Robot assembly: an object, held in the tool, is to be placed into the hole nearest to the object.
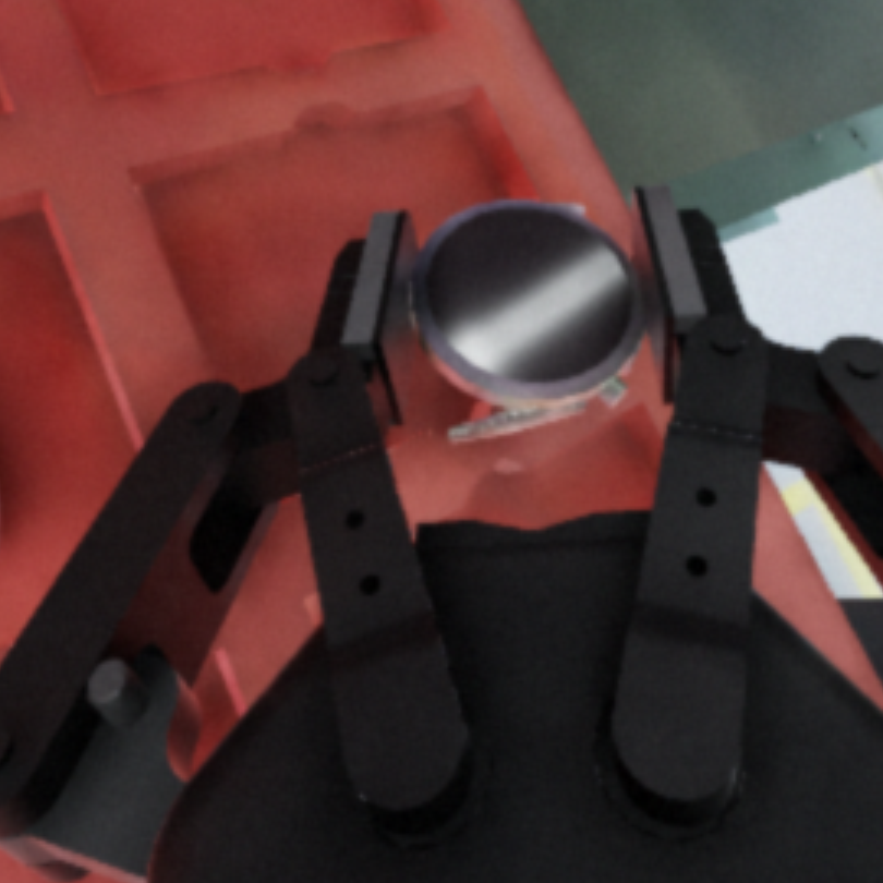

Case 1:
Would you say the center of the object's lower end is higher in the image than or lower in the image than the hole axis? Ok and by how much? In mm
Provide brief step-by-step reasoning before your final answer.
Leading end at (521, 316), hole at (392, 261)
Gap along the axis ≈ 21.6 mm
Pushed straight in, it lands at (474, 344)
Its miss has a component of 69.6 px down in the image
Scale that way ≈ 4.25 px/mm
Offset = 69.6 / 4.25 = 16.4 mm
So: Lower, 16.4 mm
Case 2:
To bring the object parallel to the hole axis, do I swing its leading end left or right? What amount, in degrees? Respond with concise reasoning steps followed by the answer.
Leading end at (521, 316)
10 mm back along its center line: (529, 289)
If it were straight, that would be at (546, 302)
The difference has a component of 15.4 px left
At about 4.54 px/mm, that's 15.4 / 4.54 = 3.4 mm
Its tail end leans asin(3.4 / 10) = 20° that way, so its leading end points right
So: Left, 20°
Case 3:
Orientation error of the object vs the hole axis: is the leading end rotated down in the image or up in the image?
Down
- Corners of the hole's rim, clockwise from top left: (117, 148), (474, 69), (619, 353), (274, 534)
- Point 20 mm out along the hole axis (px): (428, 227)
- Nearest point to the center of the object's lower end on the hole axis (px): (431, 224)
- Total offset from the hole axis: 26.2 mm
